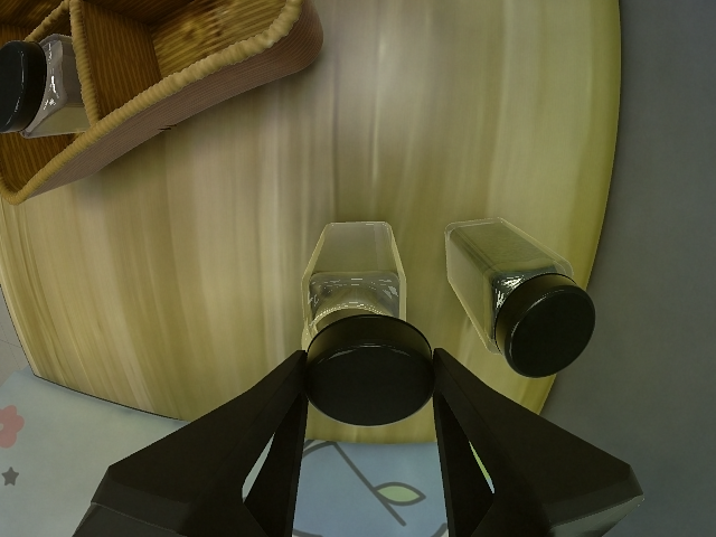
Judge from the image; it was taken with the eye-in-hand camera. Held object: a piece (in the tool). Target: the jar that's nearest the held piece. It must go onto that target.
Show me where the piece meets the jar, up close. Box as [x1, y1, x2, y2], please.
[260, 200, 490, 430]
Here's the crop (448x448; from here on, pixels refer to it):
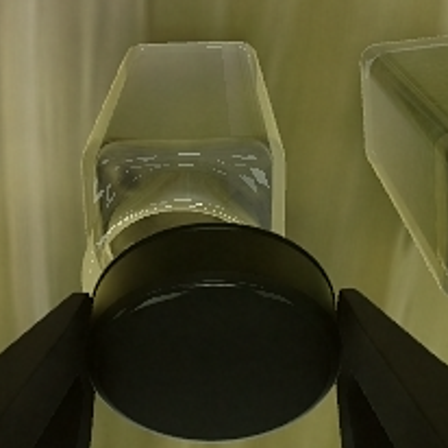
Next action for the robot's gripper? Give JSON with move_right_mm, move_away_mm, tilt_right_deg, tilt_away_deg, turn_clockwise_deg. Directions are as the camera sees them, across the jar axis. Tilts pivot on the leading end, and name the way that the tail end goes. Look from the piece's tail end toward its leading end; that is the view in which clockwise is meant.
{"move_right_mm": -5.7, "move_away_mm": -2.0, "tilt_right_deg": 0, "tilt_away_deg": -8, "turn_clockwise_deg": 0}
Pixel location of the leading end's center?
[213, 317]
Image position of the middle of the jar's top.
[182, 288]
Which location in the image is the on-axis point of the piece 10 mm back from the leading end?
[214, 359]
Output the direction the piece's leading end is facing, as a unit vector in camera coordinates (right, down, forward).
[0.01, -0.50, 0.87]
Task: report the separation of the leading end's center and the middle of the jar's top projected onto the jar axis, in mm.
6.1
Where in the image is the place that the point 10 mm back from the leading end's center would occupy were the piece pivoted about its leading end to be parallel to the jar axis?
[213, 353]
